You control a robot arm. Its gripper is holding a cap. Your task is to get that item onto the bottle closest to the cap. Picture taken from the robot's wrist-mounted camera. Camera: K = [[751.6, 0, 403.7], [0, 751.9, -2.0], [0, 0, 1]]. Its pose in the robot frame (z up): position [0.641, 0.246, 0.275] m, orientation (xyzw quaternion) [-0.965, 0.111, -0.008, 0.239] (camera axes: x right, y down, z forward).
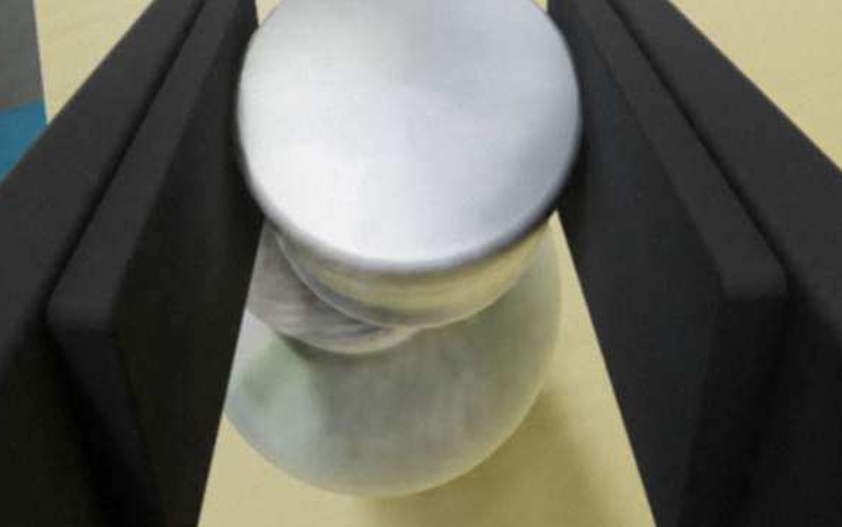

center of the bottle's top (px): [337, 204]
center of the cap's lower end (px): [409, 183]
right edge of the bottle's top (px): [465, 203]
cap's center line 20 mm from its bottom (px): [407, 99]
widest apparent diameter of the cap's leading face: 276 px
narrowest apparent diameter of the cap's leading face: 268 px
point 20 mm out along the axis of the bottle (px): [310, 151]
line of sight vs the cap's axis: 20°
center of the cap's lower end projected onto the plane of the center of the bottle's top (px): [410, 187]
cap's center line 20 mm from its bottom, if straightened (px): [401, 122]

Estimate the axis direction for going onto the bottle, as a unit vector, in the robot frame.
[0.00, 0.00, -1.00]

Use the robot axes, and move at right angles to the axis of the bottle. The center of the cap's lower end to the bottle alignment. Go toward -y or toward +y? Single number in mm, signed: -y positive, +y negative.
0.0

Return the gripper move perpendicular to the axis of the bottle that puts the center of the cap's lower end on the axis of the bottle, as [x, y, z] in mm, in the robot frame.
[-7.9, 0.0, 0.0]

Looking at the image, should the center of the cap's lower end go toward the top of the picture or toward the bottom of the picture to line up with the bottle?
down

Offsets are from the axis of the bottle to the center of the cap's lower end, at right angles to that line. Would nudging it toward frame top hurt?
Yes

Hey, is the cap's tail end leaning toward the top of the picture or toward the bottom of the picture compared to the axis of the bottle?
up

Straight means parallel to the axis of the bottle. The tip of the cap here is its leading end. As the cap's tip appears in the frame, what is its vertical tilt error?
Tip tilted down

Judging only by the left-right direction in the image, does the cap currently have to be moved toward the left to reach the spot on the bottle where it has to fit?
Yes

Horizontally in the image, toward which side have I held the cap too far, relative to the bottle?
The right.
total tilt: 6°
